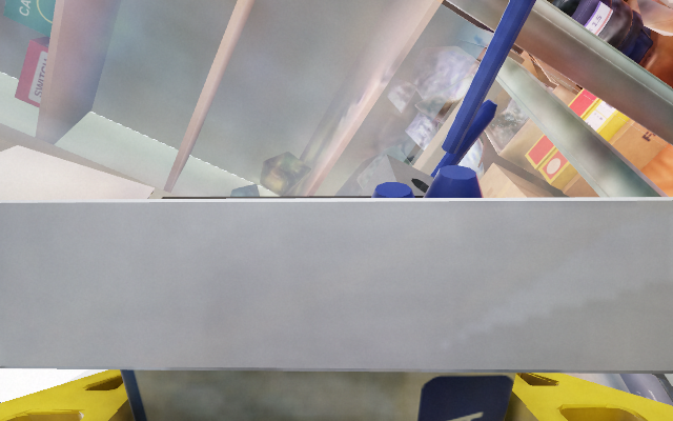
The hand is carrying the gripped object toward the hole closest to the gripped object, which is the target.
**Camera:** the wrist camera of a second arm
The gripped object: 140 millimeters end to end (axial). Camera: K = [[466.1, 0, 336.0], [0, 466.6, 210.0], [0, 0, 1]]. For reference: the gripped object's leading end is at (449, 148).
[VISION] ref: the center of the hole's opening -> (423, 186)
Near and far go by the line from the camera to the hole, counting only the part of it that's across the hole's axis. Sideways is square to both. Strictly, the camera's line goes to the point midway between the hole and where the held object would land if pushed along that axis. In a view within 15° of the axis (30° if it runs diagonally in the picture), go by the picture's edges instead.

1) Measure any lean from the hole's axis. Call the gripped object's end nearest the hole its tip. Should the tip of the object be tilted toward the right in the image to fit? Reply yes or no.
no
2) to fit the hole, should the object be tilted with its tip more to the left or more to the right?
left
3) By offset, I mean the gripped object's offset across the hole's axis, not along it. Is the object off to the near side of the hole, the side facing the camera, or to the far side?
far
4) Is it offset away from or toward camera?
Away
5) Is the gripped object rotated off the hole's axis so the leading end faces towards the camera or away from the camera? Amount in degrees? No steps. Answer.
16° away
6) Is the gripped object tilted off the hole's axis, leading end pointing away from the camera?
yes
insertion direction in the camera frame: [-0.48, 0.76, 0.43]
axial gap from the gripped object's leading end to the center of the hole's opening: 21.7 mm
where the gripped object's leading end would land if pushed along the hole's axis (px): (423, 184)
